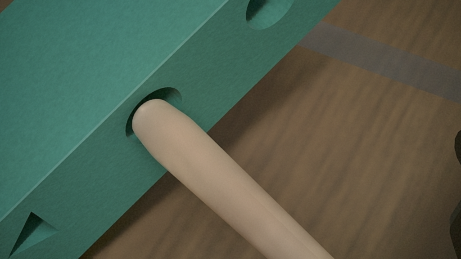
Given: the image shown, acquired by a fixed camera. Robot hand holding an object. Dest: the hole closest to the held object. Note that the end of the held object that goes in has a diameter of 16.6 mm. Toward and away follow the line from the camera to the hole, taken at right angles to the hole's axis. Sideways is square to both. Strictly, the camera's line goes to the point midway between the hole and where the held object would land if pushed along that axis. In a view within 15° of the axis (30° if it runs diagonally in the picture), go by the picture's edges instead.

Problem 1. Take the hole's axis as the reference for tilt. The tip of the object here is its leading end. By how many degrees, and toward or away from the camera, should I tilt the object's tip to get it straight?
3 degrees, toward the camera.

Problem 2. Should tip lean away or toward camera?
toward

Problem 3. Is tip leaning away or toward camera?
away

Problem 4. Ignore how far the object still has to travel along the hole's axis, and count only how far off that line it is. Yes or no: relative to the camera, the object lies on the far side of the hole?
No
